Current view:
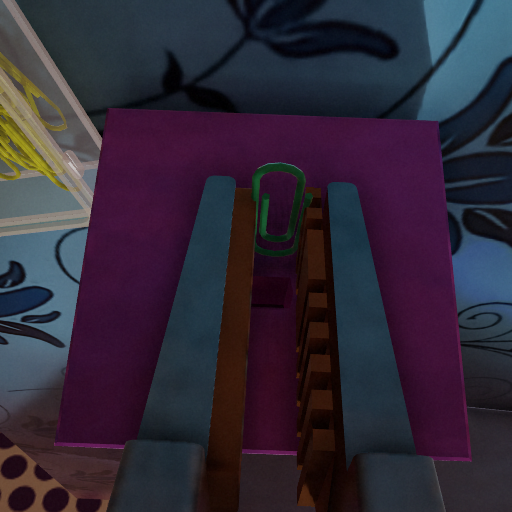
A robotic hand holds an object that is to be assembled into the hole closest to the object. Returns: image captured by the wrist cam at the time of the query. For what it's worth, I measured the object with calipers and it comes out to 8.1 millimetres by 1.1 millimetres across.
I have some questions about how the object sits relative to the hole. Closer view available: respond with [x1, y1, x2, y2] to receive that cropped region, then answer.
[150, 130, 360, 340]
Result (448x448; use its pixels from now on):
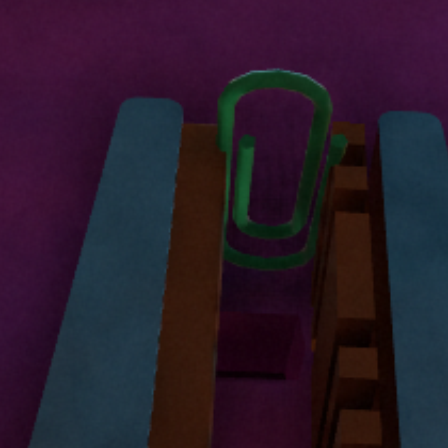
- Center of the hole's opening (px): (227, 344)
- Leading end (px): (262, 265)
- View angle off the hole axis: 16.6°
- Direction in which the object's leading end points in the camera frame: [-0.03, 0.36, 0.93]
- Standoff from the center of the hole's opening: 1.4 mm

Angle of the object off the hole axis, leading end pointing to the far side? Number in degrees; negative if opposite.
-0.7

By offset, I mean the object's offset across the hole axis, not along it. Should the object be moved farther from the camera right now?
No

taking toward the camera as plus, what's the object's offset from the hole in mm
-6.3 mm

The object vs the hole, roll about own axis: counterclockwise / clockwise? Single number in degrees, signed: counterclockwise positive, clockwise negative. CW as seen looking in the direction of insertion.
-1.9

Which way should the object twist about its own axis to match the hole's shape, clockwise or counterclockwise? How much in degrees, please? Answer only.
Counterclockwise, 1.9°

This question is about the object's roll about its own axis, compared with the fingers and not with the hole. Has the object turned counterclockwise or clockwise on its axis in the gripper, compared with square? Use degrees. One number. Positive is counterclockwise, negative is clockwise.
-0.9
